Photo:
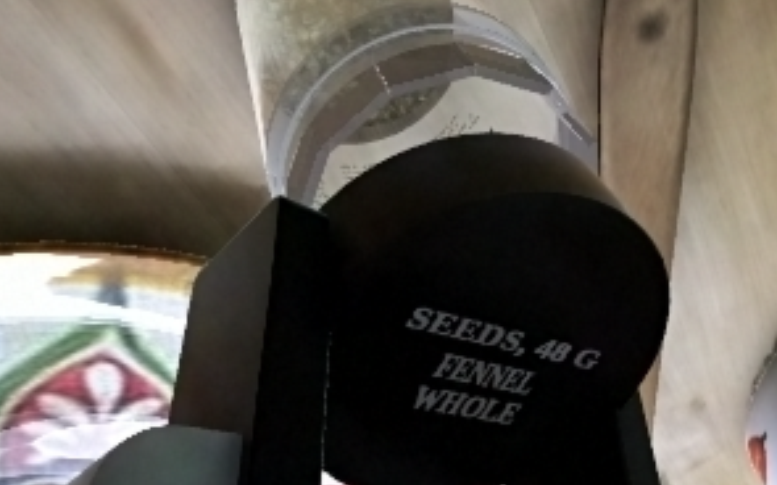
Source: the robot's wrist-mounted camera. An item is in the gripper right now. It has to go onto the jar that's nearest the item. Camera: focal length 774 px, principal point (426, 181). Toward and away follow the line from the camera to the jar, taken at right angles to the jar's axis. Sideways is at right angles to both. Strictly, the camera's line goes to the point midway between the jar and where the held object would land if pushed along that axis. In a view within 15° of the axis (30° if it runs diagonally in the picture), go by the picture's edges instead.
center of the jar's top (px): (455, 217)
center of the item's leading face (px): (455, 294)
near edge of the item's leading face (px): (380, 158)
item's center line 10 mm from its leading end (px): (481, 347)
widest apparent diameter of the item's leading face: 368 px
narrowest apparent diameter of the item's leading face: 269 px
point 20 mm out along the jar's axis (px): (509, 312)
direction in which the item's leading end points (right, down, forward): [-0.29, -0.51, 0.81]
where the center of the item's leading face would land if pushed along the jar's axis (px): (445, 273)
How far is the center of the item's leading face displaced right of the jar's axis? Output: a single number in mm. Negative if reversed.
-5
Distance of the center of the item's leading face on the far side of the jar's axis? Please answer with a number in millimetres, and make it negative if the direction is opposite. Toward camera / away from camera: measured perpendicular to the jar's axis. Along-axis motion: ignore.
7
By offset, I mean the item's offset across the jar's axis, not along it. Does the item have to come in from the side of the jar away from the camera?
Yes
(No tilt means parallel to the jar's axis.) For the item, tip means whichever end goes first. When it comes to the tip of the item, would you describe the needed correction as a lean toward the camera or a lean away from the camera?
Away
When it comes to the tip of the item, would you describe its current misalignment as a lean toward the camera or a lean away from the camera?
Toward
